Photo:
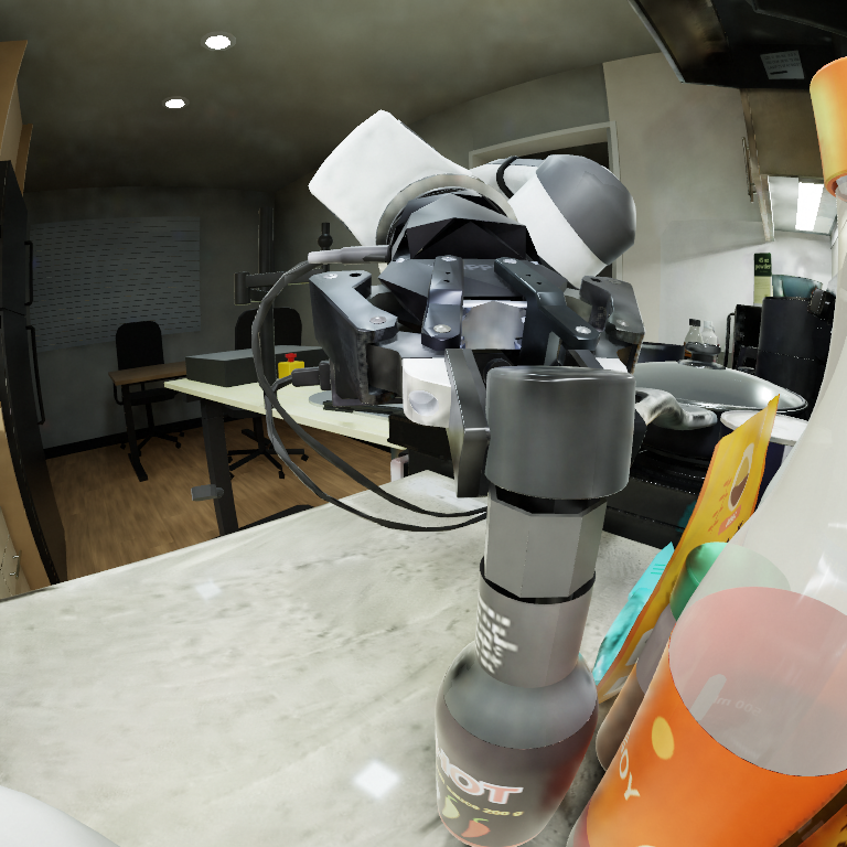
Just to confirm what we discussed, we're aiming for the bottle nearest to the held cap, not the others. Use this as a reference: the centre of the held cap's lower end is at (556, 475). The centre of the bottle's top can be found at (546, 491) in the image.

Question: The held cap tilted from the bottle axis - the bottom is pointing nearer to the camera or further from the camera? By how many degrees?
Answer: 3° nearer

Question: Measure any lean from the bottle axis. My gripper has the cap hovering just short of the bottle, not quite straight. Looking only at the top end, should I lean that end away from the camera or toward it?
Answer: Toward the camera.

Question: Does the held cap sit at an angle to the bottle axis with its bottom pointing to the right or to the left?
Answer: right

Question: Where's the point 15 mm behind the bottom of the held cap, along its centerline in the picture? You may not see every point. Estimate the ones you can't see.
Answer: (560, 411)

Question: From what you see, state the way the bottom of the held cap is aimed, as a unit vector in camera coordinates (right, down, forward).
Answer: [0.01, 0.98, 0.19]

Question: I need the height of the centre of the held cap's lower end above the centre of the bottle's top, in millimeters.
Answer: 3.4

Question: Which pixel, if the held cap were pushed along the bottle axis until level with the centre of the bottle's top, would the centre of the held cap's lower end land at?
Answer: (554, 489)
